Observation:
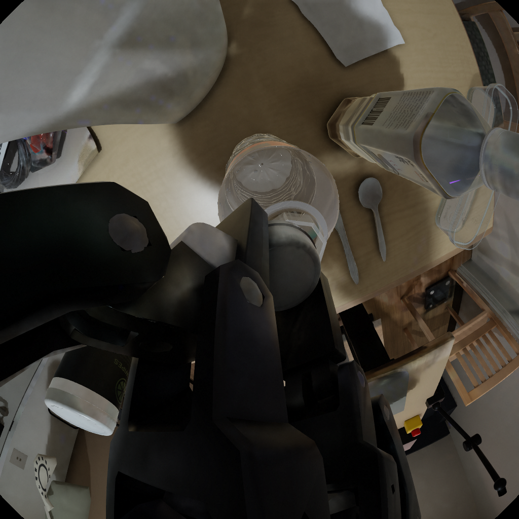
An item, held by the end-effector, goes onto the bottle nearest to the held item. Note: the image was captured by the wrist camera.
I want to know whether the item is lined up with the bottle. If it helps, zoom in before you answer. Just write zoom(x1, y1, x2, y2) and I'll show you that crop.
zoom(190, 160, 360, 330)
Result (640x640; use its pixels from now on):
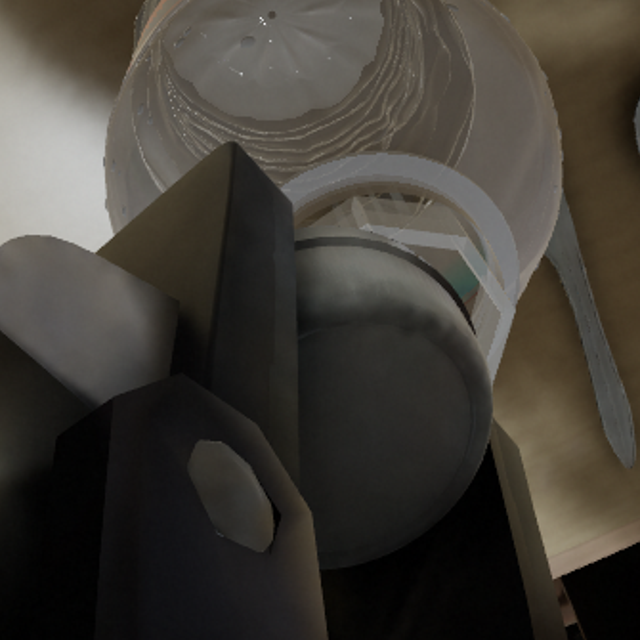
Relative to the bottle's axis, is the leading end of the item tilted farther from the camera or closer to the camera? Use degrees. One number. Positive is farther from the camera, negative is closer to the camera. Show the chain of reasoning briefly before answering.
Leading end at (311, 383)
10 mm back along its center line: (343, 437)
If it were straight, that would be at (323, 450)
The difference has a component of 6.4 px closer to the camera
At about 9.93 px/mm, that's 6.4 / 9.93 = 0.6 mm
Its tail end leans asin(0.6 / 10) = 3° that way, so its leading end points farther from the camera
So: 3
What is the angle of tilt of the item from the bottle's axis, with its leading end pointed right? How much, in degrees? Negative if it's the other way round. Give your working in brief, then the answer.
Leading end at (311, 383)
10 mm back along its center line: (343, 437)
If it were straight, that would be at (323, 450)
The difference has a component of 21.9 px right
At about 12.44 px/mm, that's 21.9 / 12.44 = 1.8 mm
Its tail end leans asin(1.8 / 10) = 10° that way, so its leading end points left
So: -10
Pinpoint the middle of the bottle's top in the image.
(391, 341)
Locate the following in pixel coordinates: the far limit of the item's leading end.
(350, 511)
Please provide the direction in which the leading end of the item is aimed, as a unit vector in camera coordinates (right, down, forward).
[-0.20, -0.42, 0.88]
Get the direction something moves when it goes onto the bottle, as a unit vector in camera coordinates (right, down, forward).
[-0.05, -0.53, 0.85]
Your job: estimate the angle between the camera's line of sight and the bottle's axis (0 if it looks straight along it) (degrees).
32 degrees
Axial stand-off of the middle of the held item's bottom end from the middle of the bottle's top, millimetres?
5.1 mm
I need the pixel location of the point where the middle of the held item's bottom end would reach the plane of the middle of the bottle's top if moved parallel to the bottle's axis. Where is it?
(306, 355)
